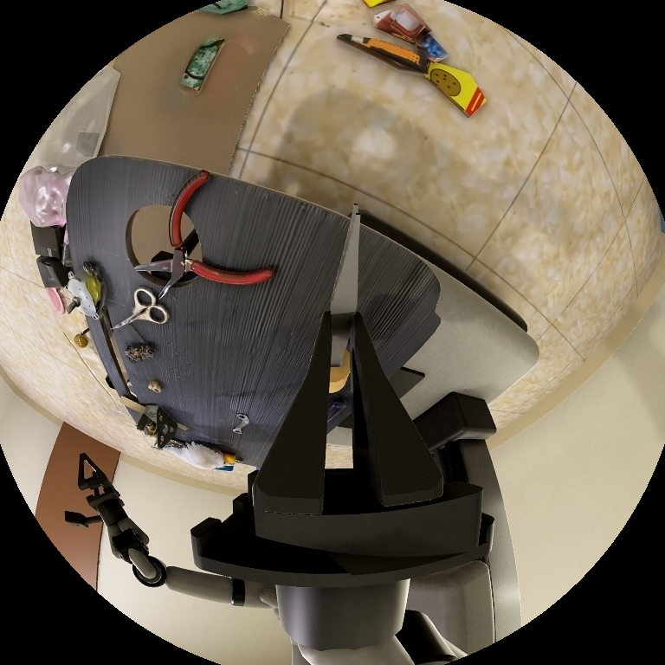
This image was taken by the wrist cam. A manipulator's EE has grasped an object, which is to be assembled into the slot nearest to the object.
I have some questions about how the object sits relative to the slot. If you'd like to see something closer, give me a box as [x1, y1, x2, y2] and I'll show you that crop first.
[310, 300, 410, 400]
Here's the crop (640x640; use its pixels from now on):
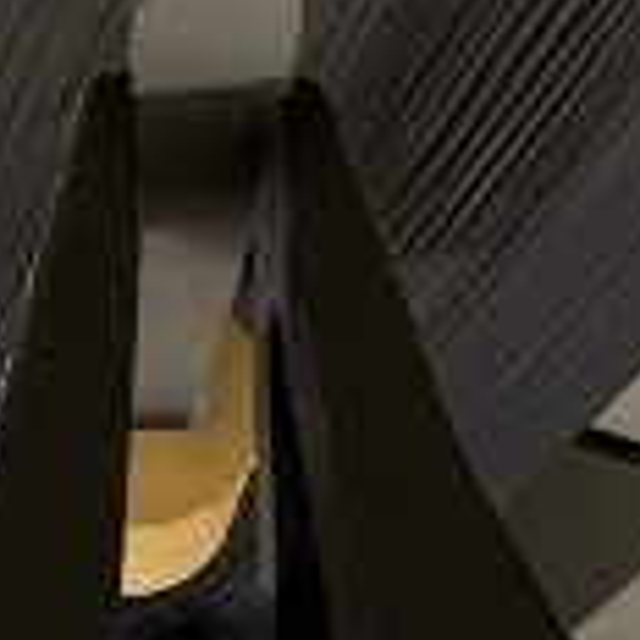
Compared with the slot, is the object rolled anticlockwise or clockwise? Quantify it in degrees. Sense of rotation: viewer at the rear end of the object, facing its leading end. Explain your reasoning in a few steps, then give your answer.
Across its leading end, its midline runs from (123, 400) to (197, 398)
Matched to the slot, that would run from (123, 399) to (197, 399)
So it's rolled about 2° anticlockwise
Answer: 2 degrees anticlockwise
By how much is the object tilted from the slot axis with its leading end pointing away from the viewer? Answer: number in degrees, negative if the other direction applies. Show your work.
If it were straight, the object would be seen about 16° from end-on
It's seen about 20° from end-on
Its rear end leans 20 - 16 = 4° away from the viewer, so its leading end points toward the viewer
Answer: -4
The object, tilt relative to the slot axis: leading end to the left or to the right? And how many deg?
1 degree left
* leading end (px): (160, 399)
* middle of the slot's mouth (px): (134, 399)
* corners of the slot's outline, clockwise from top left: (66, 367), (200, 367), (202, 430), (66, 430)
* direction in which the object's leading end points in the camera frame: [-0.04, 0.46, 0.89]
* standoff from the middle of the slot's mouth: 0.5 mm
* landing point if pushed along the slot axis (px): (160, 401)
